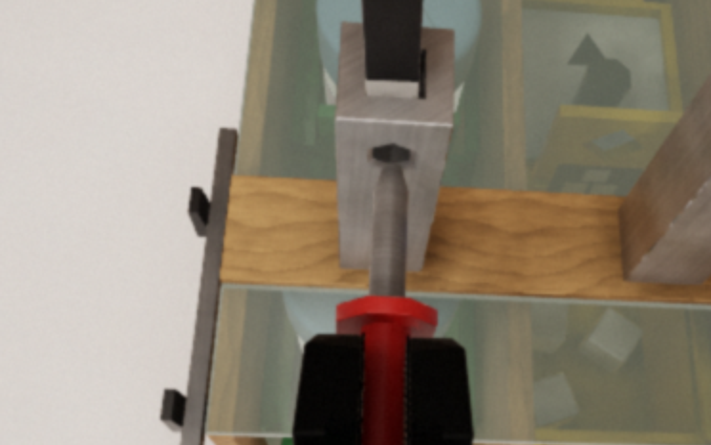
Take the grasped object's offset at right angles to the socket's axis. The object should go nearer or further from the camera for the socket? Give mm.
Further, 4.7 mm.

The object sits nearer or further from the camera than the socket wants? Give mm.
Nearer, 4.7 mm.
